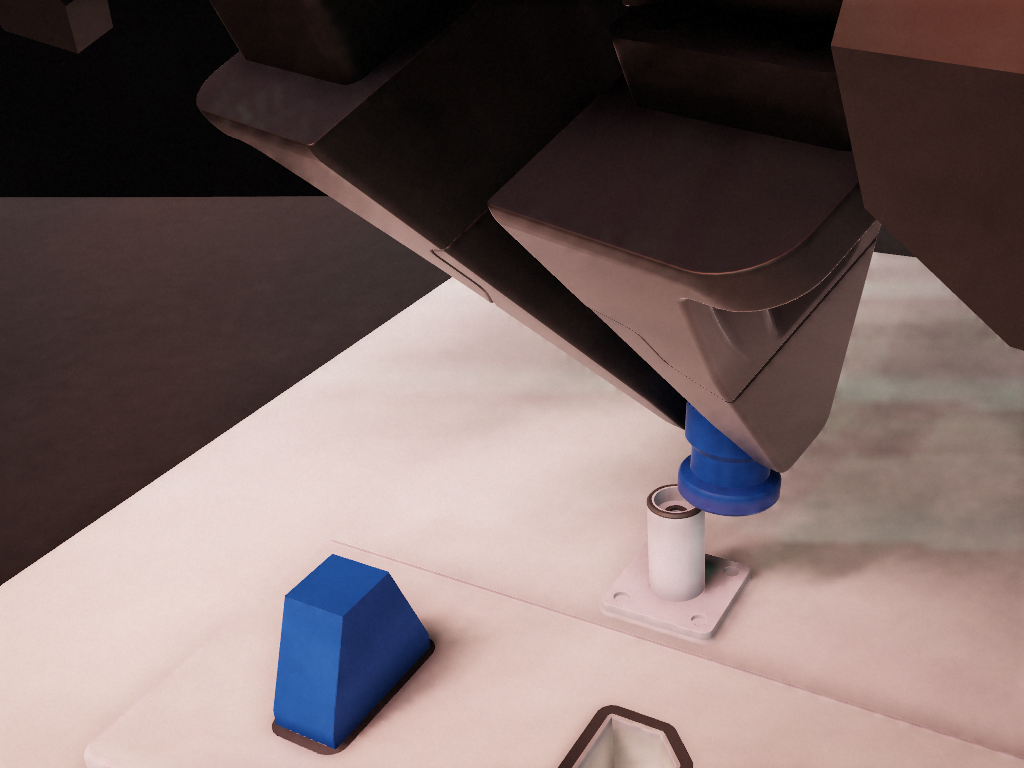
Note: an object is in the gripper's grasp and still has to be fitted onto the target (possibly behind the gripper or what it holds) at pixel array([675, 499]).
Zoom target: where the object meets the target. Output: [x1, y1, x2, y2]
[570, 320, 840, 590]
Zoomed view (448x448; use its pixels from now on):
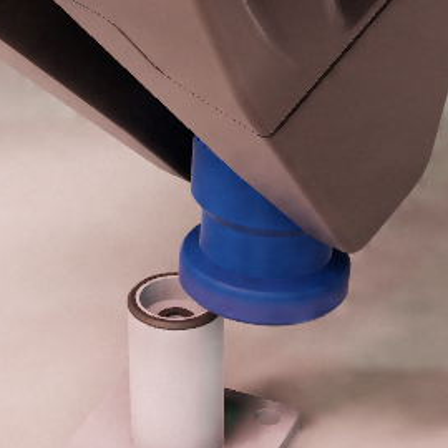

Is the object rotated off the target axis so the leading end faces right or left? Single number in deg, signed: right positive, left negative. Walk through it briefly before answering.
Leading end at (262, 283)
10 mm back along its center line: (270, 180)
If it were straight, that would be at (263, 183)
The difference has a component of 7.7 px right
At about 12.18 px/mm, that's 7.7 / 12.18 = 0.6 mm
Its top leans asin(0.6 / 10) = 3° that way, so its leading end points left
So: -3

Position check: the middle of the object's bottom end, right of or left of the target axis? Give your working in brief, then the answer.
Leading end at (262, 283), target at (175, 297)
Gap along the axis ≈ 1.5 mm
Pushed straight on, it lands at (262, 298)
Its miss has a component of 86.7 px right
Scale that way ≈ 11.71 px/mm
Offset = 86.7 / 11.71 = 7.4 mm
So: Right

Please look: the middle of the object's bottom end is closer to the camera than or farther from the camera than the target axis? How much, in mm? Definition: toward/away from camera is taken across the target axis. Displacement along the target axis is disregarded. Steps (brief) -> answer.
Leading end at (262, 283), target at (175, 297)
Gap along the axis ≈ 1.5 mm
Pushed straight on, it lands at (262, 298)
Its miss has a component of 0.6 px closer to the camera
Scale that way ≈ 6.52 px/mm
Offset = 0.6 / 6.52 = 0.1 mm
So: 0.1 mm closer

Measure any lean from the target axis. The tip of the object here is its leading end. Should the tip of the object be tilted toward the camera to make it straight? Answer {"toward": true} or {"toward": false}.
{"toward": false}
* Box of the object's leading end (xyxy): [177, 242, 347, 328]
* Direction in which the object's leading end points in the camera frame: [0.01, 0.90, 0.43]
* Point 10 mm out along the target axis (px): (173, 198)
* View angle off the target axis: 56°
